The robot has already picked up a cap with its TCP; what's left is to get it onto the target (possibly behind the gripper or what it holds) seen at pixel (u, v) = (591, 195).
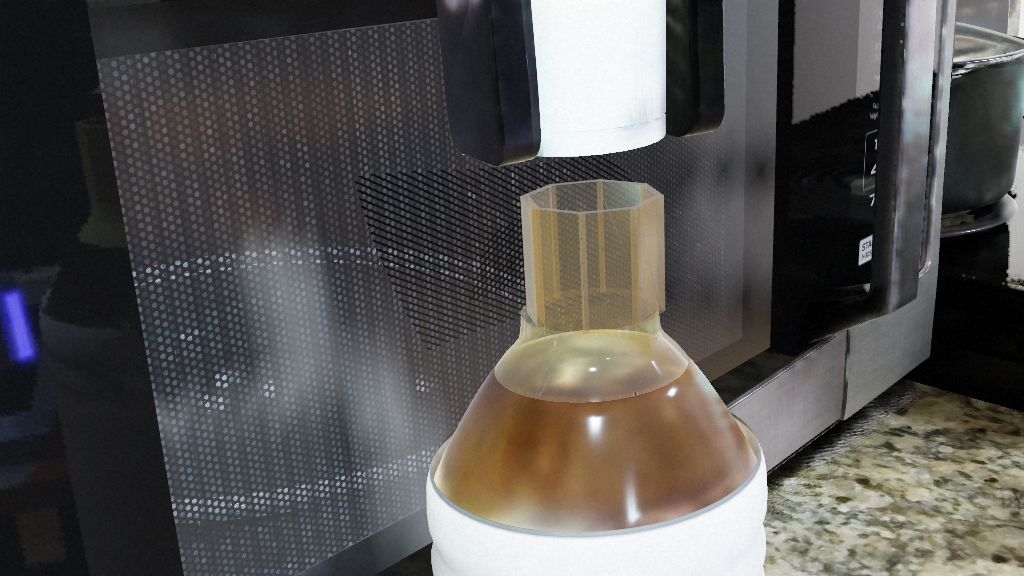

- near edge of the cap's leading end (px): (578, 157)
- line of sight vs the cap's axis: 78.5°
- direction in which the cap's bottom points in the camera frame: [0.07, 0.94, 0.33]
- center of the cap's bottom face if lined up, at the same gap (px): (589, 140)
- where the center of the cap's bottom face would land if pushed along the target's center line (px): (580, 192)
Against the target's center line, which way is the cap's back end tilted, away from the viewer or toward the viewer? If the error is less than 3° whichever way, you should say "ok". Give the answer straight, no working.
ok
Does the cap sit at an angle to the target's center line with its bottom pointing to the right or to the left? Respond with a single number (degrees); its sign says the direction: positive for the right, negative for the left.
+0.5
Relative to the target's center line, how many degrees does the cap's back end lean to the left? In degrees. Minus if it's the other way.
+0.5
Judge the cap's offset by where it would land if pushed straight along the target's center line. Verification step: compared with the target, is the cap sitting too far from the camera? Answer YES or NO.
YES
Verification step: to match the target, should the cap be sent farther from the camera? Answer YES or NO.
NO
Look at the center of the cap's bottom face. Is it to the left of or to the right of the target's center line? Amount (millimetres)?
2.0 mm left
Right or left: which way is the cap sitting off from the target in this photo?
left
